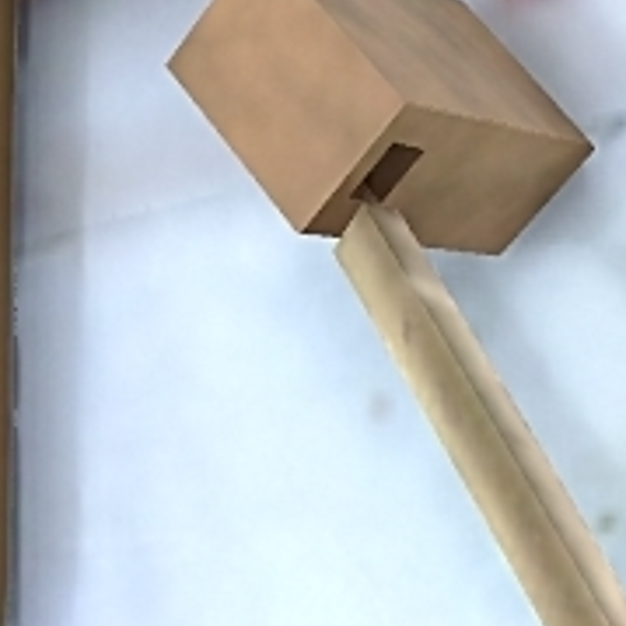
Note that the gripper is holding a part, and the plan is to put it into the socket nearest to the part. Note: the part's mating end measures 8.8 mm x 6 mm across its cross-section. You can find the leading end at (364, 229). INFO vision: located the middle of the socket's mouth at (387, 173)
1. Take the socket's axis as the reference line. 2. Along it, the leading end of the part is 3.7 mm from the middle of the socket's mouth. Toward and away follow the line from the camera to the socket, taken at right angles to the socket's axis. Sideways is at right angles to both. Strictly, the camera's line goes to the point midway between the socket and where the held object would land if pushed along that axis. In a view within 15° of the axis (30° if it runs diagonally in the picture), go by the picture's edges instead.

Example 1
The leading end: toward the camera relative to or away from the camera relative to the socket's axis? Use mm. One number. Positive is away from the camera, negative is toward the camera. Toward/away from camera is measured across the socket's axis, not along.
1.4
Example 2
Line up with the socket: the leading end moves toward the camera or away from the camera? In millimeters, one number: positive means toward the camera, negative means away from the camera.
1.4
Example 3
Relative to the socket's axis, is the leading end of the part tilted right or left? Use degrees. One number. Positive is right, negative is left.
6
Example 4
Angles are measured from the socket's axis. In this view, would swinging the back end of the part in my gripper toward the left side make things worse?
Yes
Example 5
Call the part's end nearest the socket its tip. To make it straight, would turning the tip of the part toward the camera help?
Yes
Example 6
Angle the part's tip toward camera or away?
toward
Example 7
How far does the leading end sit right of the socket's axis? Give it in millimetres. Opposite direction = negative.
-7.0
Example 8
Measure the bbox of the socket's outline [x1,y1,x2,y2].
[346, 142, 426, 203]
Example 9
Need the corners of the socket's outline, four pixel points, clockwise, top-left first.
(393, 142), (426, 148), (380, 203), (346, 198)
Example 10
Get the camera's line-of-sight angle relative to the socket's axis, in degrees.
61°
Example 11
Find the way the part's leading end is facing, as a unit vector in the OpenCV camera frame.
[-0.41, -0.83, 0.37]
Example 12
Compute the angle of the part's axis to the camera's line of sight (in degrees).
54°
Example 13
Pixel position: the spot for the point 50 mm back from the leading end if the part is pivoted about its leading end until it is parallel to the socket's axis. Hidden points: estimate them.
(588, 517)
